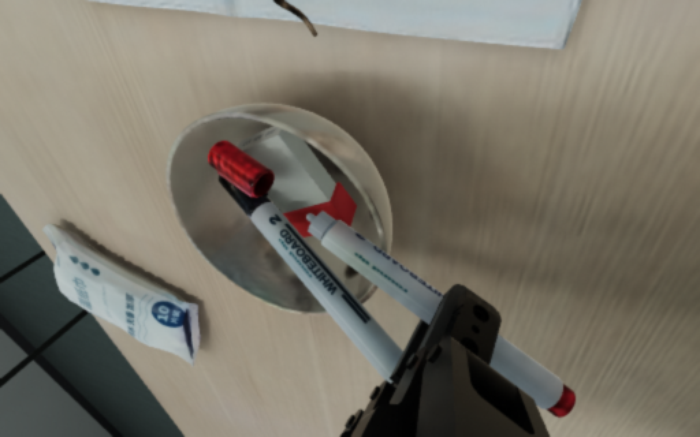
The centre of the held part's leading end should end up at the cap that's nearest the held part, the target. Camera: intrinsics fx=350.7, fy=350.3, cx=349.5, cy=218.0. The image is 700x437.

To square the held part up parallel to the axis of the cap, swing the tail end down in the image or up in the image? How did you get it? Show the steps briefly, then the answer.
Leading end at [307, 214]
50 mm back along its center line: [400, 283]
If it were straight, that would be at [402, 280]
The difference has a component of 3.4 px down in the image
At about 2.44 px/mm, that's 3.4 / 2.44 = 1.4 mm
Its tail end leans asin(1.4 / 50) = 2° that way, so its leading end points up in the image
Answer: up

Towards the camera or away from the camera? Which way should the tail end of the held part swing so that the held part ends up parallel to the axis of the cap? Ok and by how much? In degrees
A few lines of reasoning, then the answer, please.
If it were straight, the held part would be seen about 67° from end-on
It's seen about 74° from end-on
Its tail end leans 74 - 67 = 7° away from the camera, so its leading end points towards the camera
Answer: 7 deg towards

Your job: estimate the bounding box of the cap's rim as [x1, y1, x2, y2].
[254, 172, 273, 196]

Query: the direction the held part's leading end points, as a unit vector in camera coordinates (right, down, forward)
[-0.80, -0.58, 0.17]

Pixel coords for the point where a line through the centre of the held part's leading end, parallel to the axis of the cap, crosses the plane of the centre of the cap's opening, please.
[263, 184]
